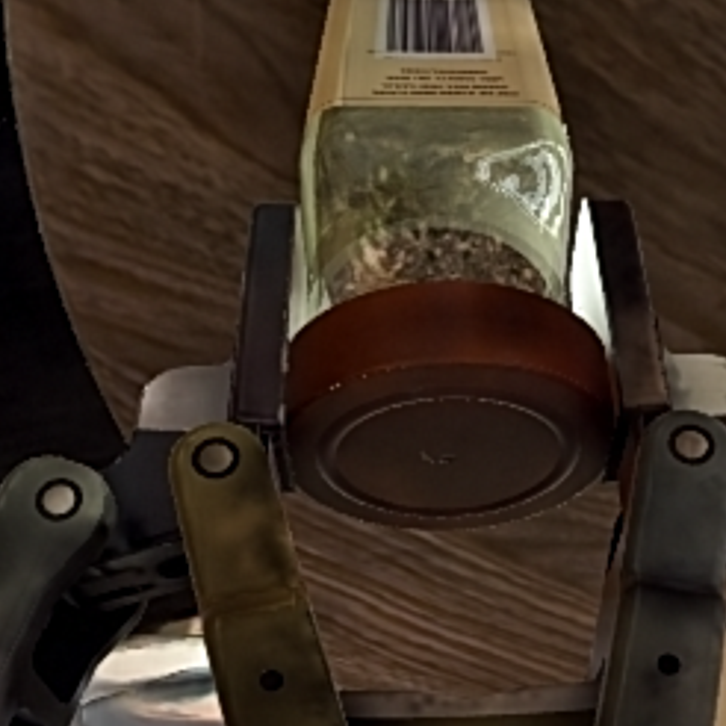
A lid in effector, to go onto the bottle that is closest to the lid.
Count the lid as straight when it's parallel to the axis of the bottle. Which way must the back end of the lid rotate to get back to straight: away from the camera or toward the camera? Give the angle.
Toward the camera, 17°
